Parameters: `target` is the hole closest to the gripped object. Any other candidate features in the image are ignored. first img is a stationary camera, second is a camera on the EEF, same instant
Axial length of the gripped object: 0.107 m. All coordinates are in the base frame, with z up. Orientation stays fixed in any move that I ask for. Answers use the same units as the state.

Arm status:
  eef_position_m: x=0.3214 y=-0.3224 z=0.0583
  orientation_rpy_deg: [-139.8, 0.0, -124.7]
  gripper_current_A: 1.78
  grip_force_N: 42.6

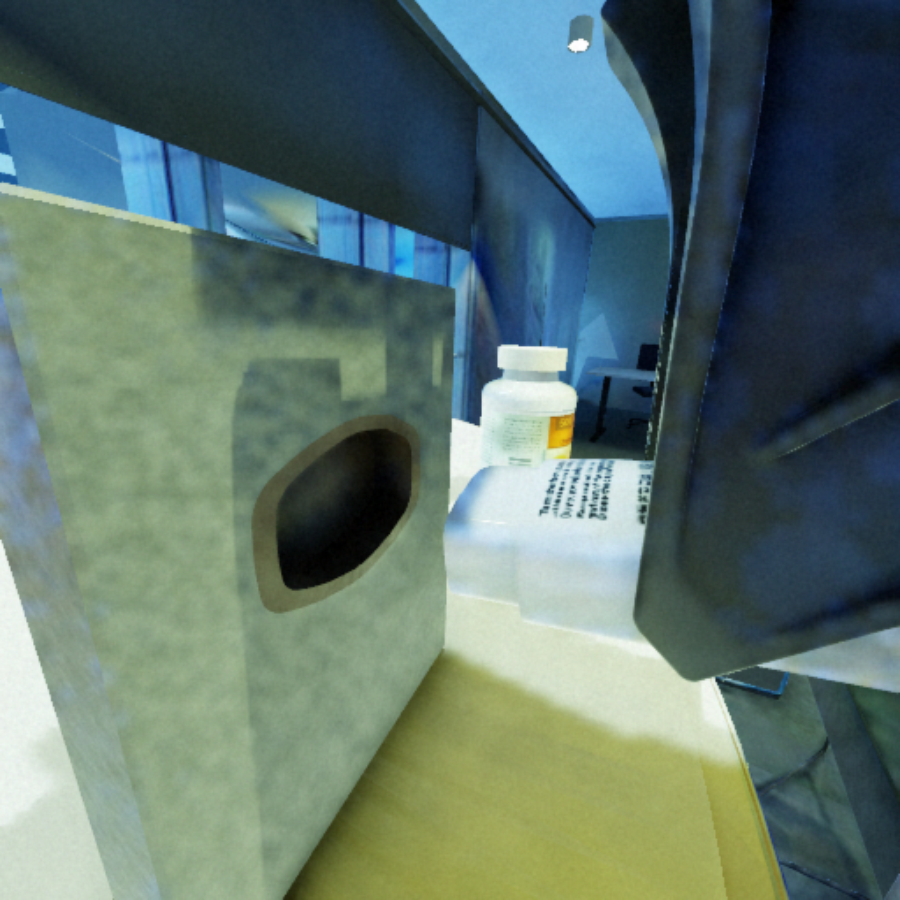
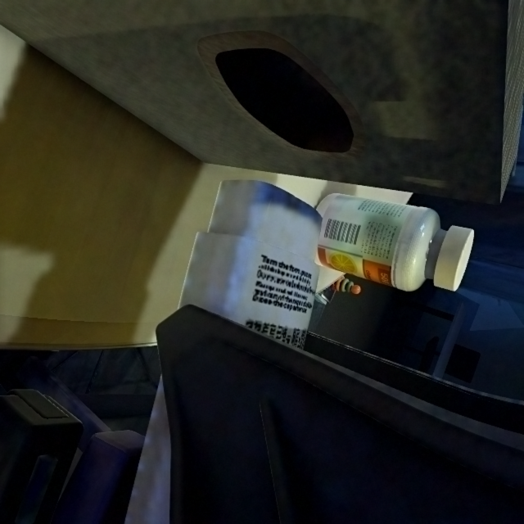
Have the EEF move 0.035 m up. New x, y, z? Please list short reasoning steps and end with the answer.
Now at x=0.3214 y=-0.3224 z=0.0583
Move by x=0.0000 y=0.0000 z=0.0350
x: 0.3214 + 0.0000 = 0.3214
y: -0.3224 + 0.0000 = -0.3224
z: 0.0583 + 0.0350 = 0.0933
Answer: x=0.3214 y=-0.3224 z=0.0933
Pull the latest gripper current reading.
1.78 A
